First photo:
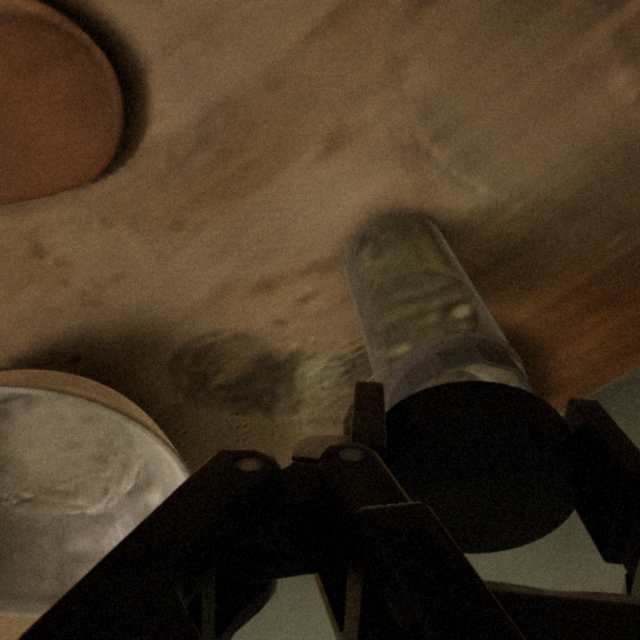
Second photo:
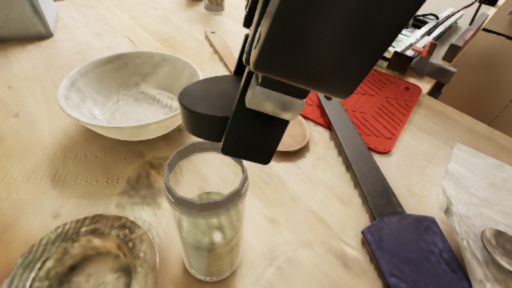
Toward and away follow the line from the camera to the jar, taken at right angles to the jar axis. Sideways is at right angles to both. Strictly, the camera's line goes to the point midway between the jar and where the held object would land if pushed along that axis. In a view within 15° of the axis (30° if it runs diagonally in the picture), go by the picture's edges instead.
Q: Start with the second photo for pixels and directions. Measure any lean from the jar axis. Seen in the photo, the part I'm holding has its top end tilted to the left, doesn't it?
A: Yes

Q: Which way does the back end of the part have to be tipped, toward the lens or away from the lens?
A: Toward the lens

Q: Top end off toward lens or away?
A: away

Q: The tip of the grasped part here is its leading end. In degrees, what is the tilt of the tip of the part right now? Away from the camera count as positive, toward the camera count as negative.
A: -12.6°

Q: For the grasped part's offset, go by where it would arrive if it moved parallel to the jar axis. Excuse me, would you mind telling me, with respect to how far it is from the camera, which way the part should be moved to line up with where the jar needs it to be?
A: Nearer the camera

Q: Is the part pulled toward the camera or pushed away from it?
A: pushed

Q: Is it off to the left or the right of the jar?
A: right
